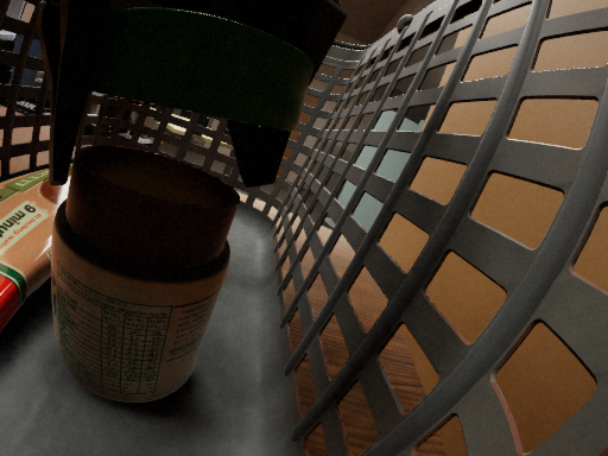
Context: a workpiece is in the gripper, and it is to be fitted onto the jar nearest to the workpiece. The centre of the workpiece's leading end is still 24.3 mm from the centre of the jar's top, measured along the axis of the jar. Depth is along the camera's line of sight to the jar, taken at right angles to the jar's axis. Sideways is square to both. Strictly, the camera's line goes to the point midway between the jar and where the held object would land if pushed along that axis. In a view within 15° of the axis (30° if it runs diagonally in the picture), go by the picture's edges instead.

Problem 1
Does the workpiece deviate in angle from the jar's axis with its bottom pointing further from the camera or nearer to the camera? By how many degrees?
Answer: further, 3°
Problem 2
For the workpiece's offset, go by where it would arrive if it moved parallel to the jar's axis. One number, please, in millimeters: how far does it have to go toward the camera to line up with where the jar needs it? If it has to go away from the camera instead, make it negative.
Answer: -5.8 mm
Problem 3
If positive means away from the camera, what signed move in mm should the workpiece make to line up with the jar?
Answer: +5.8 mm
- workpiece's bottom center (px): [192, 104]
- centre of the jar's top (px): [159, 170]
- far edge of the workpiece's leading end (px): [192, 100]
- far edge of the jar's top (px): [165, 155]
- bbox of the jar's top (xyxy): [75, 145, 240, 207]
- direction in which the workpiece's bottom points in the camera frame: [-0.30, 0.89, 0.35]
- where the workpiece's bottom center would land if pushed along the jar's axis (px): [167, 177]
